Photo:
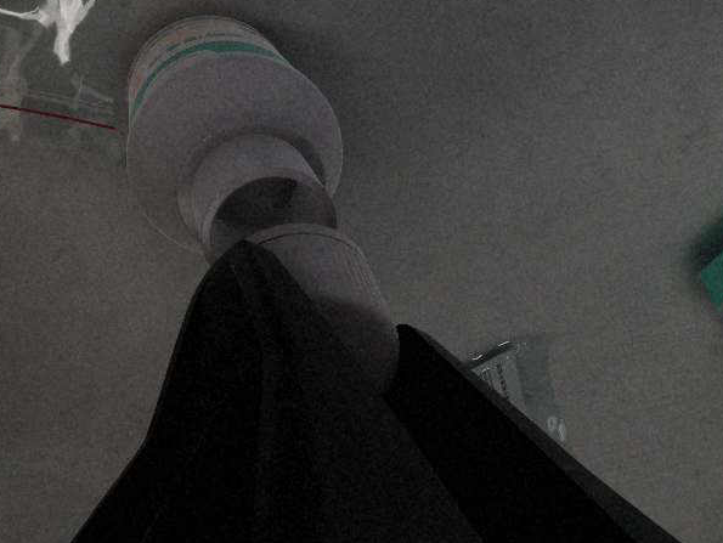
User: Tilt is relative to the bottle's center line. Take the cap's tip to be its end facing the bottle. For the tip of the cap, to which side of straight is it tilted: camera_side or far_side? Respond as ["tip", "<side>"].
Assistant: ["tip", "camera_side"]
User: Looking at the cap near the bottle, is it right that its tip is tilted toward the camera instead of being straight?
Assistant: Yes
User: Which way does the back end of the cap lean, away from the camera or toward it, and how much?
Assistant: Away from the camera, 5 degrees.
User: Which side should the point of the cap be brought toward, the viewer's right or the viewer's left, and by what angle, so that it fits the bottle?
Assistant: The viewer's left, 4°
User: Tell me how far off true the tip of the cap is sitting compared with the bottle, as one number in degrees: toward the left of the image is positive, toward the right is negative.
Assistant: -4°
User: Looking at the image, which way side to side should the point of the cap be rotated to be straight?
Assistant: Left
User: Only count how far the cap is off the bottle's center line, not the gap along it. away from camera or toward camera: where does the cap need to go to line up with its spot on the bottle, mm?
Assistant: toward camera, 11 mm
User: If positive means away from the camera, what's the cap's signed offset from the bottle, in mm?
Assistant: +11 mm
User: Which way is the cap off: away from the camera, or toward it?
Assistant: away
